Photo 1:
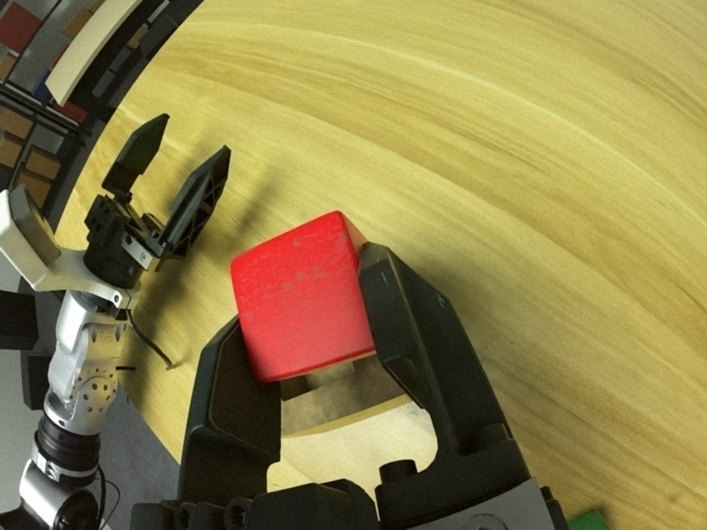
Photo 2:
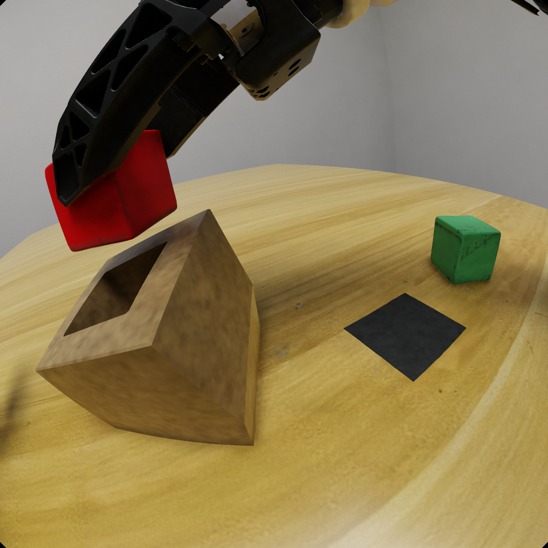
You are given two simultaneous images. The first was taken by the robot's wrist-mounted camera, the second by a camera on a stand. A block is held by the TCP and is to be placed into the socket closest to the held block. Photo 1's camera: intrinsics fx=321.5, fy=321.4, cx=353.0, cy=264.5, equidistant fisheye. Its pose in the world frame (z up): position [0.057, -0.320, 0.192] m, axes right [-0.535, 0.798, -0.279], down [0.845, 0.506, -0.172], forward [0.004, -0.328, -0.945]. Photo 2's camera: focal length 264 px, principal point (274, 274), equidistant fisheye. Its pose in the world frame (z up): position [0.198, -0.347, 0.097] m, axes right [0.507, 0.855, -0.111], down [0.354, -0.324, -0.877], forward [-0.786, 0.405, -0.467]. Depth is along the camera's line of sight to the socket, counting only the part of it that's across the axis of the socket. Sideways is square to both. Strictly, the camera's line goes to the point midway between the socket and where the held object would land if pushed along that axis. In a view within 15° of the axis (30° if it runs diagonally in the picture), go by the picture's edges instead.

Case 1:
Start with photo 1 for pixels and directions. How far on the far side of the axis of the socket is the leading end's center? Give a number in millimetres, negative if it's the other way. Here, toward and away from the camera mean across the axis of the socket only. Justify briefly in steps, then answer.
Photo 1: leading end at (342, 310), socket at (304, 345)
Photo 2: leading end at (125, 229), socket at (113, 287)
Let g be the gap along the axis, d the offset away from photo 1's camera, and s the offset downward in photo 1
s ≈ -18.9 mm
In photo 1 it looks -11.5 mm out along the axis: 0.63 g + 0.77 d + 0.08 s = -11.5
In photo 2 it looks 16.4 mm out along the axis: 0.96 g - 0.02 d - 0.28 s = 16.4
Solving: g = 11.1 mm, d = -22.1 mm
So: -22.1
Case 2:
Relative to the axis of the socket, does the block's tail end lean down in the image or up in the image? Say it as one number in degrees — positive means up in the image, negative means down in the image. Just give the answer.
-5
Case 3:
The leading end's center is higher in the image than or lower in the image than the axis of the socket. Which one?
higher
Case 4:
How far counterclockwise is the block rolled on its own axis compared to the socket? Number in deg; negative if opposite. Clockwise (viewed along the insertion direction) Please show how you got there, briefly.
Across its leading end, its midline runs from (328, 263) to (357, 359)
Matched to the socket, that would run from (324, 265) to (362, 357)
So it's rolled about 6° clockwise
So: -6
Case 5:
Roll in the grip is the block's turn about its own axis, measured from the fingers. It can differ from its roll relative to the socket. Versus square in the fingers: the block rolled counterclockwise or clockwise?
clockwise
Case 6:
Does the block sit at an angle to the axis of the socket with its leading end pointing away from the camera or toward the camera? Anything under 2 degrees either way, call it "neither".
away
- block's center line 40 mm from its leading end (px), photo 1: (293, 298)
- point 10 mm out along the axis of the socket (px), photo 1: (290, 342)
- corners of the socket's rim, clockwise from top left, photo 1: (265, 323), (328, 286), (355, 372), (282, 402)
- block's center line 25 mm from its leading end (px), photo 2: (109, 177)
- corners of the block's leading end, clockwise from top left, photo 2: (69, 254), (119, 222), (179, 208), (133, 240)
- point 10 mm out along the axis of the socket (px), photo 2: (97, 268)
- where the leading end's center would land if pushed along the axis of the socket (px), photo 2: (138, 248)
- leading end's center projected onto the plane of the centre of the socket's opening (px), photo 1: (356, 315)
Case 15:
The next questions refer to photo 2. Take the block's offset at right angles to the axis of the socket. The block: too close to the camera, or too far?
Too far
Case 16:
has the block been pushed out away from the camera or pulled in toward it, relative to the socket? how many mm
pushed out away from the camera, 22.3 mm
